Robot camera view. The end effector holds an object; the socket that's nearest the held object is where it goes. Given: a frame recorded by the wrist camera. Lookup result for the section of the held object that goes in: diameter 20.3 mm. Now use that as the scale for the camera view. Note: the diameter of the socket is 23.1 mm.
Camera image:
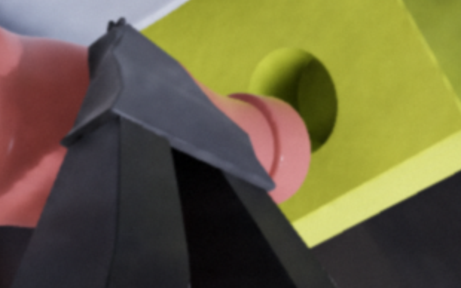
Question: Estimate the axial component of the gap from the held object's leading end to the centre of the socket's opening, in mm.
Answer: 20.1

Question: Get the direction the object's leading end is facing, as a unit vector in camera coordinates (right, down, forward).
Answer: [0.76, 0.18, 0.62]

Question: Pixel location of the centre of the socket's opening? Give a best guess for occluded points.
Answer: (290, 101)

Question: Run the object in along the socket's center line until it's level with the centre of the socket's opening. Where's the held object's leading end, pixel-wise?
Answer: (331, 144)

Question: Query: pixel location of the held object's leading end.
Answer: (269, 150)

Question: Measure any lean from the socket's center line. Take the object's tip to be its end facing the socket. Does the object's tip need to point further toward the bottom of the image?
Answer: No

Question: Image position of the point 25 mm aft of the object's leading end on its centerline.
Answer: (178, 142)

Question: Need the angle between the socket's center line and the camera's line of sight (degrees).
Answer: 37

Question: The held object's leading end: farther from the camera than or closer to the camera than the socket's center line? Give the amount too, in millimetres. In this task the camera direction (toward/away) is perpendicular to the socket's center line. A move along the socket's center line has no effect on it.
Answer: 8.8 mm closer

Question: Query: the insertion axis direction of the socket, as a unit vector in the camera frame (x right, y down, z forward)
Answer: [0.77, 0.07, 0.64]
